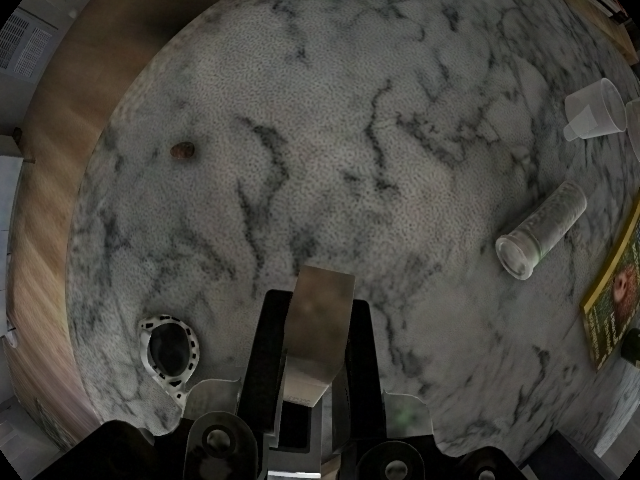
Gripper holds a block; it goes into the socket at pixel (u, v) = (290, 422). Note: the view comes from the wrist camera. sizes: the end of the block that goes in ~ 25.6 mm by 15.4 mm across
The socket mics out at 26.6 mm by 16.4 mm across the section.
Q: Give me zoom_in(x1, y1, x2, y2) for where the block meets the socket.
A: zoom_in(160, 130, 510, 480)
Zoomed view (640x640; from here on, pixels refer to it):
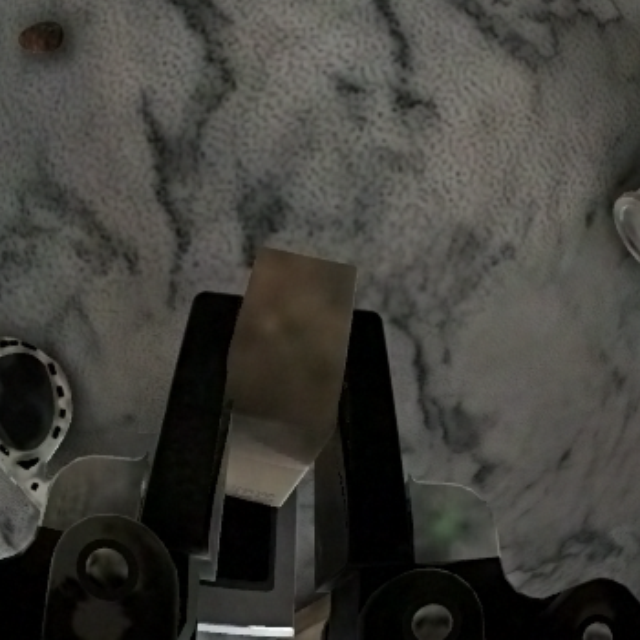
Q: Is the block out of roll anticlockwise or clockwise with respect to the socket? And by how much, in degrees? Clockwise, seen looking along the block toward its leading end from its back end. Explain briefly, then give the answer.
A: Across its leading end, its midline runs from [234, 451] to [290, 463]
Matched to the socket, that would run from [234, 455] to [290, 459]
So it's rolled about 9° clockwise
Answer: clockwise, 9°
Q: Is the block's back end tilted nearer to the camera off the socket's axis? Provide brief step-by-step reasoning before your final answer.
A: If it were straight, the block would be seen about 25° from end-on
It's seen about 12° from end-on
Its back end leans 25 - 12 = 13° nearer to the camera, so its leading end points further from the camera
Answer: yes
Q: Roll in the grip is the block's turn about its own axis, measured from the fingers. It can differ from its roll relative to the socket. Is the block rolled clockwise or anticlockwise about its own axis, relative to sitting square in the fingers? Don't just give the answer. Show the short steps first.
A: Across its leading end, its midline runs from [234, 451] to [290, 463]
Square in the fingers, that would run from [234, 455] to [290, 460]
So it's rolled about 8° clockwise
Answer: clockwise
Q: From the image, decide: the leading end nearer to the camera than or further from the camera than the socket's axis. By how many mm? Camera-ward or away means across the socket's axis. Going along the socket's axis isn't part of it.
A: further, 16.5 mm
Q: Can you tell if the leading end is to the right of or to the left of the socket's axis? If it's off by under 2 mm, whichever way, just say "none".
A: right
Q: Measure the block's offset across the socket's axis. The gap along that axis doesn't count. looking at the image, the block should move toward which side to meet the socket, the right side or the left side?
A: the left side
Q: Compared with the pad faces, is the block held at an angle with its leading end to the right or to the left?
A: right
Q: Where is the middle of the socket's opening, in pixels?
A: [239, 535]
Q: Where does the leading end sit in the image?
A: [262, 457]
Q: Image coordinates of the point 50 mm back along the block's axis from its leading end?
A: [268, 398]
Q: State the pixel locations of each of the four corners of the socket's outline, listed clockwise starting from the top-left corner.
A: [214, 491], [271, 494], [267, 581], [204, 577]
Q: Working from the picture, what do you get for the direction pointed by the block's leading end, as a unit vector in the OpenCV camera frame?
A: [-0.08, 0.68, 0.73]
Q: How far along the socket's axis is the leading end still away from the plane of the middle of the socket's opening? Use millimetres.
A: 14.7 mm
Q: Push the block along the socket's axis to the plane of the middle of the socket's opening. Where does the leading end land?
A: [264, 478]
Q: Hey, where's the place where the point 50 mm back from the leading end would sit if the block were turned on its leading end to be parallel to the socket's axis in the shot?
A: [250, 345]
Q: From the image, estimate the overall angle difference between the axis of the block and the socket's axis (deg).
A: 13°
